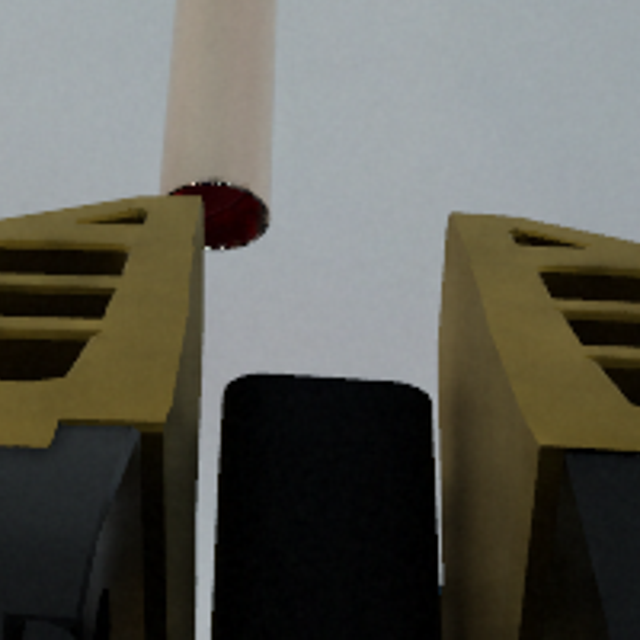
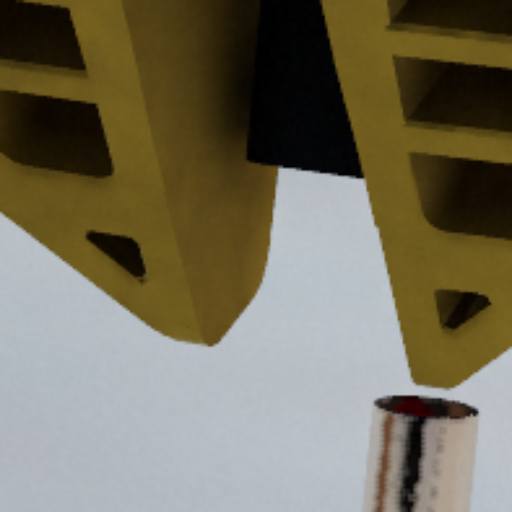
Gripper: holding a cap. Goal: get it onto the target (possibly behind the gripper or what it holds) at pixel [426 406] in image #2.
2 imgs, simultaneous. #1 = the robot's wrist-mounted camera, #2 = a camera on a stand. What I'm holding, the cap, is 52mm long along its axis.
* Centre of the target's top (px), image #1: (213, 217)
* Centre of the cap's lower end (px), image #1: (322, 433)
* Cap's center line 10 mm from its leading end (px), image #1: (322, 558)
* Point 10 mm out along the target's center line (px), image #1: (207, 320)
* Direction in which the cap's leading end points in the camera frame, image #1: [0.10, -0.73, 0.67]
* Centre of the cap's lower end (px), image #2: (348, 163)
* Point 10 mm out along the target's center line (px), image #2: (438, 291)
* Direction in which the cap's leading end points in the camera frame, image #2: [-0.10, 0.99, 0.12]
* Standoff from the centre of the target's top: 20 mm
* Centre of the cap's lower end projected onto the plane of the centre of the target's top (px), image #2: (326, 392)
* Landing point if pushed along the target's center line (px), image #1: (324, 217)
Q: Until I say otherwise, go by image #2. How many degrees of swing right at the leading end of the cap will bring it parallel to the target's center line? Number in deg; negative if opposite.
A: 0
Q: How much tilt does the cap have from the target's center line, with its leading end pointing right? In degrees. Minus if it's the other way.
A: 0
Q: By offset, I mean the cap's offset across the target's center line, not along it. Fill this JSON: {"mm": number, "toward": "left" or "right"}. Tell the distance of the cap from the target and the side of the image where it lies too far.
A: {"mm": 9, "toward": "left"}
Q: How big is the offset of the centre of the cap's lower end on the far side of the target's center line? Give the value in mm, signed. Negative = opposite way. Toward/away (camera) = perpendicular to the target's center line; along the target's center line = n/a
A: 2
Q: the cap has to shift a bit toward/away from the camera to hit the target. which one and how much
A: toward, 2 mm
